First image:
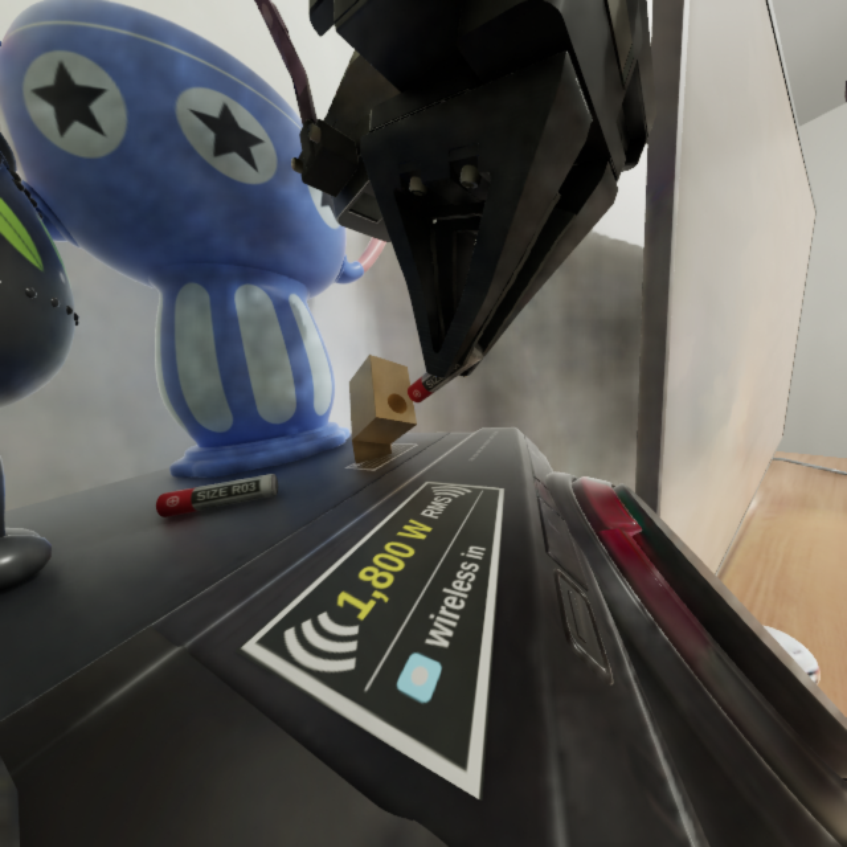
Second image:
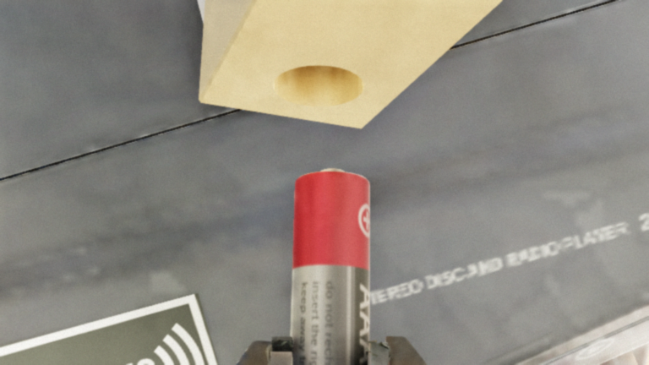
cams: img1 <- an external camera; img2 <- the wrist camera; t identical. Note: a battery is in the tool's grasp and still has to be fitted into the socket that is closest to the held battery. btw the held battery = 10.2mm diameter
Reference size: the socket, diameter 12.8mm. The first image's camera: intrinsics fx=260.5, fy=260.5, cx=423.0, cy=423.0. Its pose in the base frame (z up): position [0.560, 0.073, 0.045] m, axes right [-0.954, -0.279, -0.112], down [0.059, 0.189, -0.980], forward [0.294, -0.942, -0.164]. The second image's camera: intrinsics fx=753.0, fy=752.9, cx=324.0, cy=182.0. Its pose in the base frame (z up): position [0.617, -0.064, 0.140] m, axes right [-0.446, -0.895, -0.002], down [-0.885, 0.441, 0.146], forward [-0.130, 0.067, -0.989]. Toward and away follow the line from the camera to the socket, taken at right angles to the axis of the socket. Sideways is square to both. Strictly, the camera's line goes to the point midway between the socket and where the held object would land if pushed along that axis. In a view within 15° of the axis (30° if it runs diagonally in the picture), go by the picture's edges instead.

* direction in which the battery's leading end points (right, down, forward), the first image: [-0.61, 0.37, 0.70]
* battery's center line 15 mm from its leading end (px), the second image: [330, 280]
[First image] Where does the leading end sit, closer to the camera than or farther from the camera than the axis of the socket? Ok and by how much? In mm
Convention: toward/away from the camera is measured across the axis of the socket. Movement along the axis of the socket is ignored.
1.1 mm farther
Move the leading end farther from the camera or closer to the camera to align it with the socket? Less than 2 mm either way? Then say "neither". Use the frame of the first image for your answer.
neither
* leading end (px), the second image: [332, 171]
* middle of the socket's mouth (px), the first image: [397, 403]
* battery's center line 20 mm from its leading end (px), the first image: [437, 377]
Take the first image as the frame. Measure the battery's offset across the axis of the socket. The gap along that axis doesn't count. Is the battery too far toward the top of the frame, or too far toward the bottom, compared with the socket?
Too far toward the bottom
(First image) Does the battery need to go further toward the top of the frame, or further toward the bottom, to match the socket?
Further toward the top
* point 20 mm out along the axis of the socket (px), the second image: [317, 224]
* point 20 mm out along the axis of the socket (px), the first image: [418, 384]
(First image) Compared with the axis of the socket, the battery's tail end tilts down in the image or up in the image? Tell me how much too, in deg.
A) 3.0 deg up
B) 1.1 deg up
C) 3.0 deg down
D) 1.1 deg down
C
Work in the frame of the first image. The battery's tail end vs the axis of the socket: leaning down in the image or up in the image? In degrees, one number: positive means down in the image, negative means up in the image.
3.0
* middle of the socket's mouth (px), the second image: [318, 87]
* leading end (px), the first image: [413, 395]
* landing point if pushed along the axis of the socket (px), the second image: [332, 93]
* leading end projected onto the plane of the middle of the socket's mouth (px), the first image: [401, 406]
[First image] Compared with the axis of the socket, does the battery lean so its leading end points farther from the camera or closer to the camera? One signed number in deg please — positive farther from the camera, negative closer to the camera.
2.2
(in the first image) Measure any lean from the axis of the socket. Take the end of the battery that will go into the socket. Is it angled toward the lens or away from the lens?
Away from the lens
